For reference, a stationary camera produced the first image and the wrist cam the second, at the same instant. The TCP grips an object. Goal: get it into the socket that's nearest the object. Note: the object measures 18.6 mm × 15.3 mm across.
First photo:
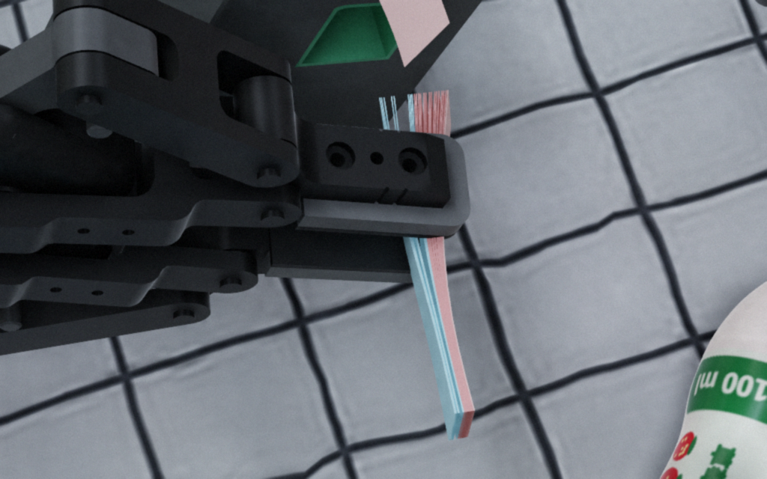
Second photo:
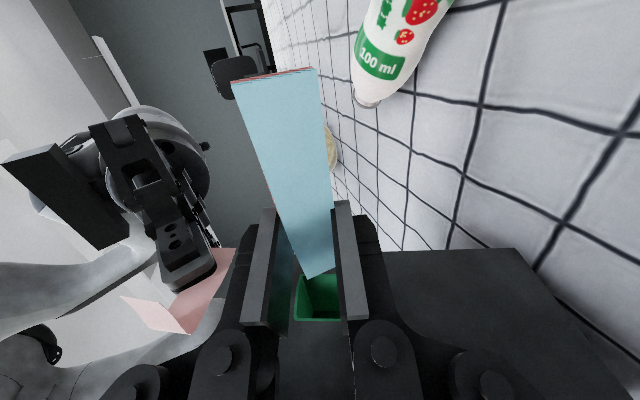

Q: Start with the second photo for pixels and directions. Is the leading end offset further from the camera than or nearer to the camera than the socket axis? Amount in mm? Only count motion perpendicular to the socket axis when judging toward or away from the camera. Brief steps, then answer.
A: The second photo: leading end at [318, 257], socket at [322, 295]
The first photo: leading end at [415, 109], socket at [363, 34]
Let g be the gap along the axis, d the offset away from the second photo's camera, and s the offset to the right in the second photo
s ≈ 2.0 mm
In the second photo it looks 15.8 mm out along the axis: 0.49 g + 0.87 d - 0.02 s = 15.8
In the first photo it looks 19.6 mm out along the axis: 0.89 g + 0.11 d + 0.43 s = 19.6
Solving: g = 20.2 mm, d = 6.8 mm
So: 6.8 mm further
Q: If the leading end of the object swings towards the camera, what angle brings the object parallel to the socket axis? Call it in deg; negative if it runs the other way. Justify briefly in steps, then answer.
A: Leading end at [318, 257]
50 mm back along its center line: [298, 171]
If it were straight, that would be at [295, 157]
The difference has a component of 12.5 px nearer to the camera
At about 1.59 px/mm, that's 12.5 / 1.59 = 7.9 mm
Its rear end leans asin(7.9 / 50) = 9° that way, so its leading end points further from the camera
So: 9
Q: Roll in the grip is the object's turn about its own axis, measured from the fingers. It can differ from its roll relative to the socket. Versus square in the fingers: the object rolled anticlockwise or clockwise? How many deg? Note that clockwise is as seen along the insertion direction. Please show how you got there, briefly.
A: Across its leading end, its midline runs from [299, 265] to [335, 249]
Square in the fingers, that would run from [298, 258] to [337, 255]
So it's rolled about 22° anticlockwise
So: 22 degrees anticlockwise
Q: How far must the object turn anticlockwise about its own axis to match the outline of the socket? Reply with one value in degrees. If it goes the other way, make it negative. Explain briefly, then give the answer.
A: Across its leading end, its midline runs from [299, 265] to [335, 249]
Matched to the socket, that would run from [298, 257] to [337, 257]
So it's rolled about 26° anticlockwise
So: -26
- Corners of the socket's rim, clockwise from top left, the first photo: [340, 6], [425, 3], [384, 59], [301, 63]
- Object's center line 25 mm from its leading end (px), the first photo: [429, 211]
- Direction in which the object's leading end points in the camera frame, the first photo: [-0.11, -0.91, 0.41]
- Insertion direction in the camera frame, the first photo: [-0.27, -0.89, 0.37]
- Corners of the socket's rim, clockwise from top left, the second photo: [300, 276], [347, 275], [349, 318], [294, 318]
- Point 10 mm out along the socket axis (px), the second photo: [319, 284]
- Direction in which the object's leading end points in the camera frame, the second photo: [0.11, 0.67, 0.73]
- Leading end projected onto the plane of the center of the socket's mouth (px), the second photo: [323, 281]
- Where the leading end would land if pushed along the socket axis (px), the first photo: [391, 32]
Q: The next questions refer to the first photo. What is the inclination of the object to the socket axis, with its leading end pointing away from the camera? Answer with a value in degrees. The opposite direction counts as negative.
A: 3
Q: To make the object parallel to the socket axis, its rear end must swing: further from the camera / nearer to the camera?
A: Further
